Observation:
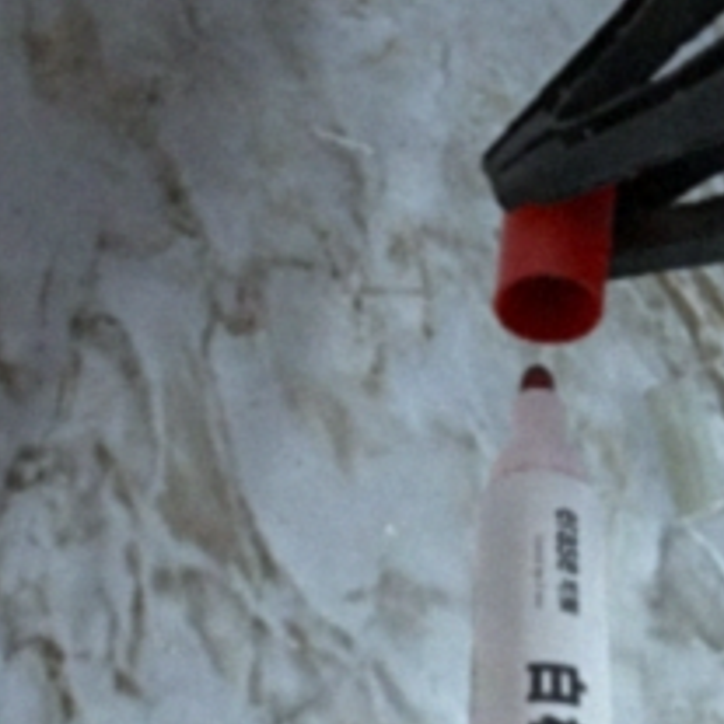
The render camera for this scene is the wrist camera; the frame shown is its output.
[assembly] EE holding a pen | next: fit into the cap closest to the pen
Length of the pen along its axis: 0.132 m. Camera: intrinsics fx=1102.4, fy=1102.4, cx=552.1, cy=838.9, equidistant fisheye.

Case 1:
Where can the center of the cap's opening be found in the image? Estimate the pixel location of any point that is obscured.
(548, 309)
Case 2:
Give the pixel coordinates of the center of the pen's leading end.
(537, 367)
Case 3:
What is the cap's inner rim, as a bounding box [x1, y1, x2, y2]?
[500, 275, 596, 340]
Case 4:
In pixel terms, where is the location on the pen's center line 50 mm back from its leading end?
(539, 672)
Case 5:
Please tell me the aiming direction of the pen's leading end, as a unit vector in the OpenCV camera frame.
[-0.01, -0.92, 0.39]
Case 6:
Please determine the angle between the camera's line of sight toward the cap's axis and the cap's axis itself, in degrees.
46°
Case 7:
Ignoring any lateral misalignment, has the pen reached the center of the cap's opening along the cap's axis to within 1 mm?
No
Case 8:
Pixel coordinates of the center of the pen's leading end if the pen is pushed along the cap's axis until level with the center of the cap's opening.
(541, 320)
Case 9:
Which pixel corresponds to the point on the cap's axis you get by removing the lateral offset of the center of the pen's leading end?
(544, 356)
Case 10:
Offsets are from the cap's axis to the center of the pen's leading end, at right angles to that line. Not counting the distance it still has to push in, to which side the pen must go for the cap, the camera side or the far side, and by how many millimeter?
To the camera side, 3 mm.
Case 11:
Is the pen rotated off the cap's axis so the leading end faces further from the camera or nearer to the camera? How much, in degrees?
Further, 7°
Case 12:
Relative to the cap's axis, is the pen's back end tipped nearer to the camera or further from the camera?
Nearer
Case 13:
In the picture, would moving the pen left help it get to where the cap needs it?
No
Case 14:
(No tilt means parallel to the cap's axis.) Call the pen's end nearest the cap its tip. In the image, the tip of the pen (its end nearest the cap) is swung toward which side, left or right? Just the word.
left
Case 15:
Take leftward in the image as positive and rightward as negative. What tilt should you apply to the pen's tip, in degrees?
-4°
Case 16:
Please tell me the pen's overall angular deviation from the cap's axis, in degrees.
7°
